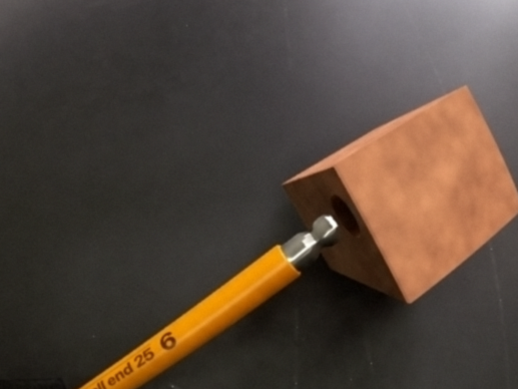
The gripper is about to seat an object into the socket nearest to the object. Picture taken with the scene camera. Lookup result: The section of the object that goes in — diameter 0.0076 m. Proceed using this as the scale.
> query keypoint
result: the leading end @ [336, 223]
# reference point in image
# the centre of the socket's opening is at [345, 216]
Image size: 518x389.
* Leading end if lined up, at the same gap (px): [331, 224]
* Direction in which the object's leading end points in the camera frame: [0.79, -0.61, -0.09]
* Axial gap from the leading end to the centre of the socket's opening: 3.3 mm
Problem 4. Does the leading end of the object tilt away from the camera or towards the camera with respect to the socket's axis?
Towards
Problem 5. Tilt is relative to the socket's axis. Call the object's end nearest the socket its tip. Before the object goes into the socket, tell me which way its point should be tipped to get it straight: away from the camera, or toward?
Away
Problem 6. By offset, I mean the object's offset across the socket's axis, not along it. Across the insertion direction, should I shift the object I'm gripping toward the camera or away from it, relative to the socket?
I should shift it away from the camera.
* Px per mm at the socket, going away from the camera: 1.4
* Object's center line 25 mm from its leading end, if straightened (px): [226, 291]
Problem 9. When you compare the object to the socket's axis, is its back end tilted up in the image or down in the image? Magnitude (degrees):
4.9° down
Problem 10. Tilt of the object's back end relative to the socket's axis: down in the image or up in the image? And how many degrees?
4.9° down
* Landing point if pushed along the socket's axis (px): [350, 214]
